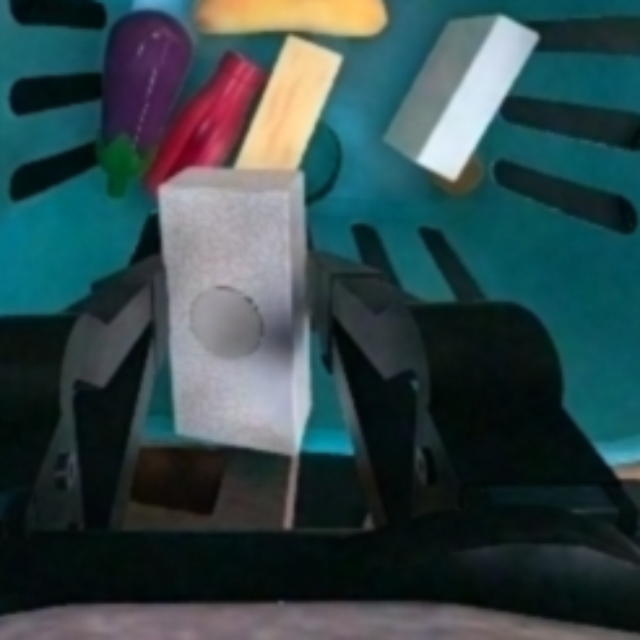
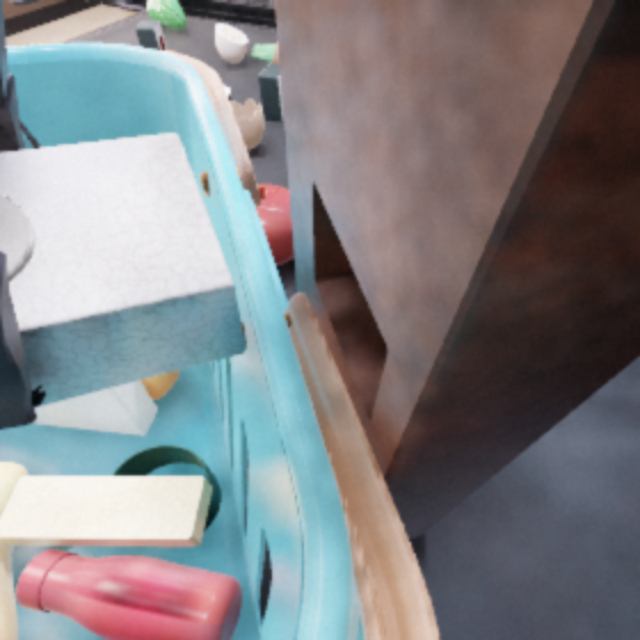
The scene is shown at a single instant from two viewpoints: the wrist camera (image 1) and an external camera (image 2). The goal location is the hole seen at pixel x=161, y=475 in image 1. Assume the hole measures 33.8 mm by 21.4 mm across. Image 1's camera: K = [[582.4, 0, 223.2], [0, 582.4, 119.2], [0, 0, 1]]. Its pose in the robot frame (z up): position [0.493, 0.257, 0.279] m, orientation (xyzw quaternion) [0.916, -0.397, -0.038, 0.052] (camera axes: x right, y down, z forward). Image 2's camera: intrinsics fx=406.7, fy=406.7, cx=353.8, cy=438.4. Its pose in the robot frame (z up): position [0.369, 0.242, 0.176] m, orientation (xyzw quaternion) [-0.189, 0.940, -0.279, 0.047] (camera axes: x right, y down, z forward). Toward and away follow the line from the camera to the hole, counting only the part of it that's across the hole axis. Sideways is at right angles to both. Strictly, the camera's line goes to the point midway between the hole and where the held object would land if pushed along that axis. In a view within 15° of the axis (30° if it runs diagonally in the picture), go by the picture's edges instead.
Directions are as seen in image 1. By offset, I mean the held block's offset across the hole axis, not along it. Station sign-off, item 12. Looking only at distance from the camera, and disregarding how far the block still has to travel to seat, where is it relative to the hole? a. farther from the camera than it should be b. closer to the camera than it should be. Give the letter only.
b
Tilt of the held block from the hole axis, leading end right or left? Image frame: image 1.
right
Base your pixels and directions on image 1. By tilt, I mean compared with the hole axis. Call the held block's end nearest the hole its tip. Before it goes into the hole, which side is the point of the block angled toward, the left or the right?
It's angled toward the right.
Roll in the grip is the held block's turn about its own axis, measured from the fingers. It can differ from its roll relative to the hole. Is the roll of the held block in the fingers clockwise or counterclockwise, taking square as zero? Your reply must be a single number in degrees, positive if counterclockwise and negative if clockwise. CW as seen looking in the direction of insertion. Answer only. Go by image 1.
-17
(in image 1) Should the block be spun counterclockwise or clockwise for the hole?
Counterclockwise
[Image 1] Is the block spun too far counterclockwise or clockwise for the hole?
Clockwise
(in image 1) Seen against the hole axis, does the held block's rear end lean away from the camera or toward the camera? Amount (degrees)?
1 deg toward
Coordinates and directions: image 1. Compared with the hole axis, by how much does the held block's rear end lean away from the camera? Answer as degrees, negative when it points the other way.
-1
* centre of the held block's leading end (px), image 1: (244, 420)
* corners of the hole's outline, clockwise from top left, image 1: (117, 441), (228, 459), (212, 516), (87, 494)
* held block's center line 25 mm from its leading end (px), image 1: (240, 335)
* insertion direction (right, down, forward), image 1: [-0.02, 0.99, 0.13]
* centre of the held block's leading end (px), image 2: (215, 250)
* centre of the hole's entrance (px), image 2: (342, 307)
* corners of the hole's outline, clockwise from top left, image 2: (312, 177), (388, 349), (370, 423), (314, 280)
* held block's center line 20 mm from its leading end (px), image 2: (99, 272)
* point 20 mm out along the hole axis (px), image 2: (221, 333)
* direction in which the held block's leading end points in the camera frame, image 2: [0.92, -0.31, 0.25]
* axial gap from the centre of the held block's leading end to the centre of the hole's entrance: 17 mm
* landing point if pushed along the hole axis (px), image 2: (305, 234)
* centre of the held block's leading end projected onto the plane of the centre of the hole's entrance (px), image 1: (243, 478)
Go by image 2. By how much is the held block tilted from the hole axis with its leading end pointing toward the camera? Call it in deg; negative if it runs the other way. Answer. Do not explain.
-4
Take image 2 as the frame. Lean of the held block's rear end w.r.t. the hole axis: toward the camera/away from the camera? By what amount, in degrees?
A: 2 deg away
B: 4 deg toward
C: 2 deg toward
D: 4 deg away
B
